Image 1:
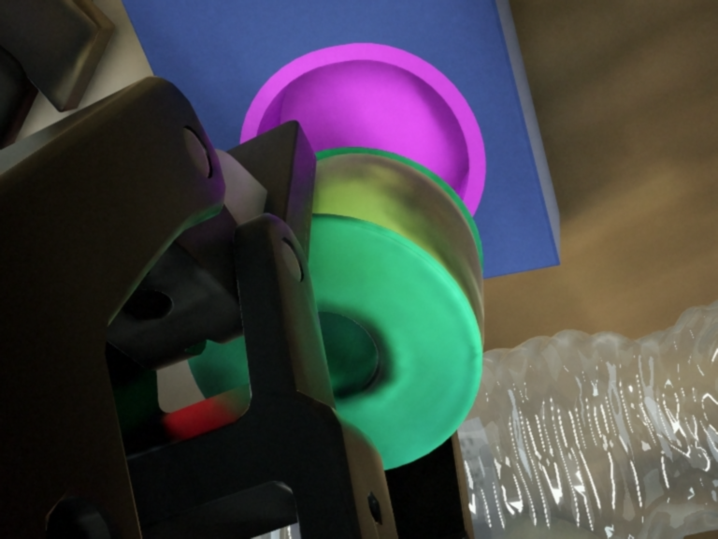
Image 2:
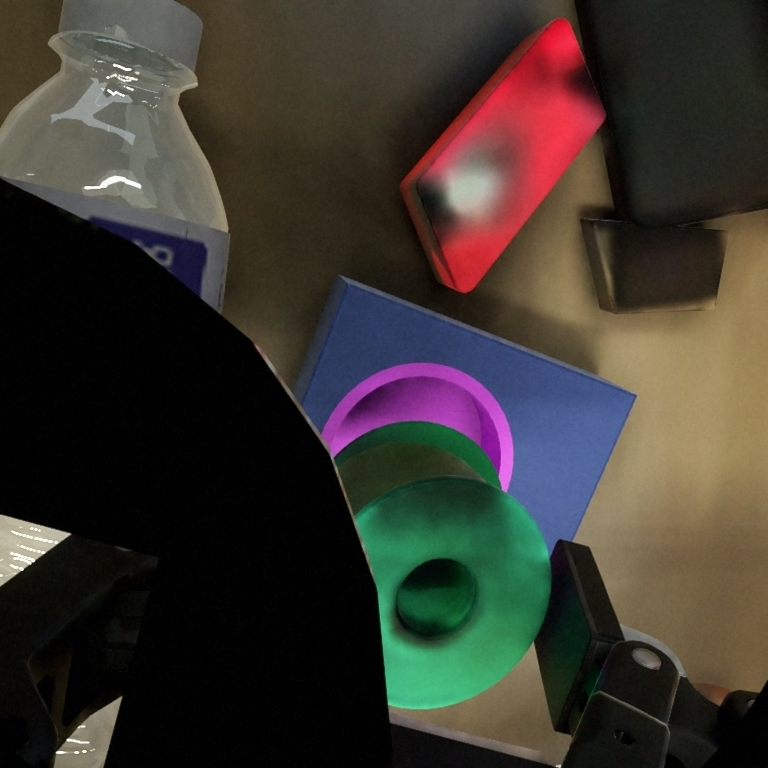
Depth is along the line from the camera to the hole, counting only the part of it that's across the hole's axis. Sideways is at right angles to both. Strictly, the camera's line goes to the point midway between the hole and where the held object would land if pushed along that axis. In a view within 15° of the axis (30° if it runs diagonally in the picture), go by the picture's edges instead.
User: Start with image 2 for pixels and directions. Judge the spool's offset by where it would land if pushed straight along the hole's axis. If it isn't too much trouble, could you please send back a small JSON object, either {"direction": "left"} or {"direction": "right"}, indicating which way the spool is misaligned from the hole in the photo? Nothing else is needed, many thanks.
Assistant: {"direction": "left"}
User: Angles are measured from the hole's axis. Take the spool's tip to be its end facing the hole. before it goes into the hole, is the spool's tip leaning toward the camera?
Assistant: yes
